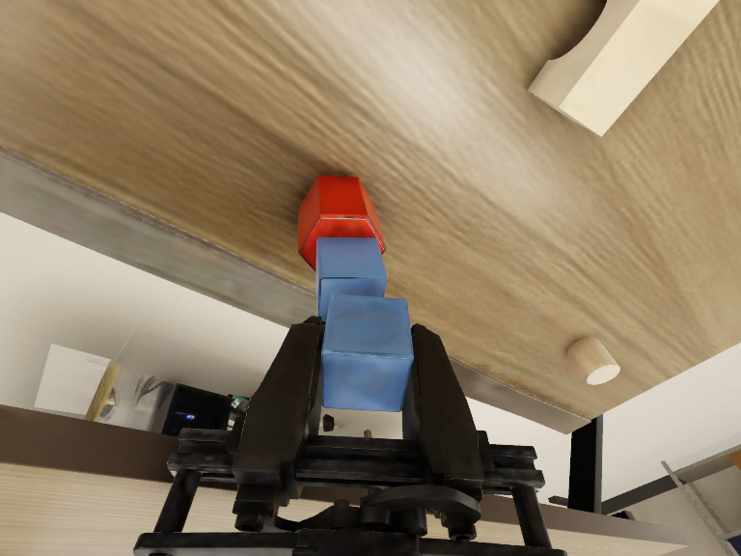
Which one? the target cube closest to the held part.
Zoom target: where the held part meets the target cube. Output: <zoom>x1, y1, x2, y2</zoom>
<zoom>250, 220, 440, 410</zoom>
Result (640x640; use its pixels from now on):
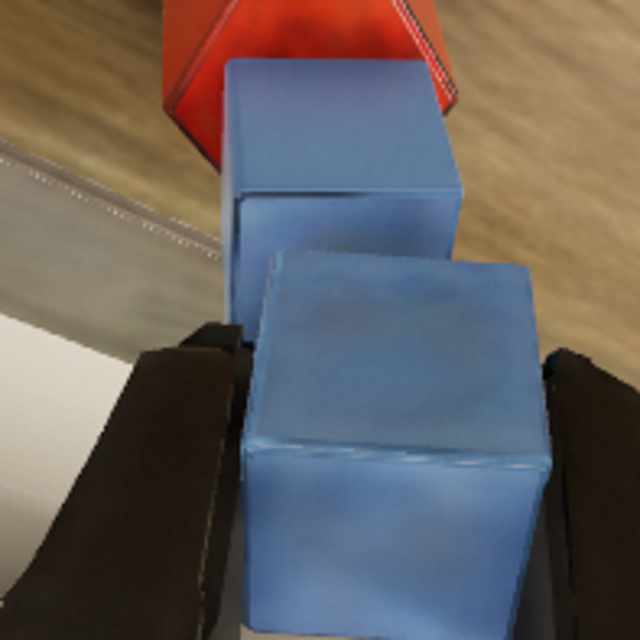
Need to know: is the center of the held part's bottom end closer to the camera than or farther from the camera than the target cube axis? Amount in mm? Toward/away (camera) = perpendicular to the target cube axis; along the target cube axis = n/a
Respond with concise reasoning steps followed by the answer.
Leading end at (392, 352), target cube at (341, 281)
Gap along the axis ≈ 12.7 mm
Pushed straight on, it lands at (379, 279)
Its miss has a component of 3.5 px farther from the camera
Scale that way ≈ 5.59 px/mm
Offset = 3.5 / 5.59 = 0.6 mm
Answer: 0.6 mm farther
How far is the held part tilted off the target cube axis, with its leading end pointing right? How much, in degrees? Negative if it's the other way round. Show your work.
Leading end at (392, 352)
20 mm back along its center line: (388, 482)
If it were straight, that would be at (416, 491)
The difference has a component of 26.1 px left
At about 9.38 px/mm, that's 26.1 / 9.38 = 2.8 mm
Its rear end leans asin(2.8 / 20) = 8° that way, so its leading end points right
Answer: 8
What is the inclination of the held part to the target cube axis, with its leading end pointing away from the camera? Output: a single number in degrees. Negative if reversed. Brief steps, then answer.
If it were straight, the held part would be seen about 48° from end-on
It's seen about 43° from end-on
Its rear end leans 48 - 43 = 5° closer to the camera, so its leading end points farther from the camera
Answer: 5
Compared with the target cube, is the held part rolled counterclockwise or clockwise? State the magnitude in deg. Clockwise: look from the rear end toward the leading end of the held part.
2° counterclockwise
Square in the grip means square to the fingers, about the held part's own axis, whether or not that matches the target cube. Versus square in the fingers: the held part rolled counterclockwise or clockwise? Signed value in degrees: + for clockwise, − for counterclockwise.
0
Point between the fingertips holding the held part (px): (391, 412)
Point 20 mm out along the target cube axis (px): (358, 403)
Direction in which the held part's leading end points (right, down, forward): [0.01, -0.58, 0.81]
